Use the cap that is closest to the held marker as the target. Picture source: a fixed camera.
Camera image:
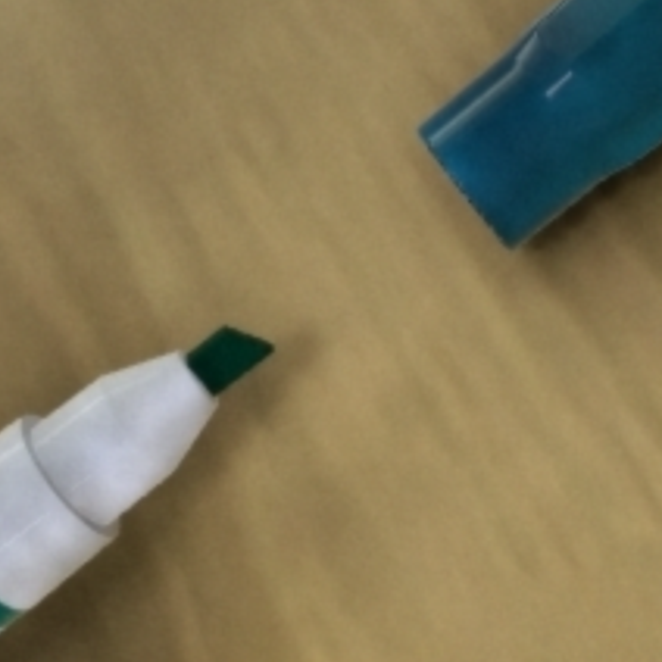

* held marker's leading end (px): (265, 337)
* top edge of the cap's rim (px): (419, 136)
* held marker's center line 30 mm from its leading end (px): (37, 512)
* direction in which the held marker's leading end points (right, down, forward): [0.77, -0.55, -0.32]
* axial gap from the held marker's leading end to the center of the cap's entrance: 2.27 cm
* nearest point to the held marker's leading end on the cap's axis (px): (275, 347)
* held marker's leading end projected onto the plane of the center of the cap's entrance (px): (453, 180)
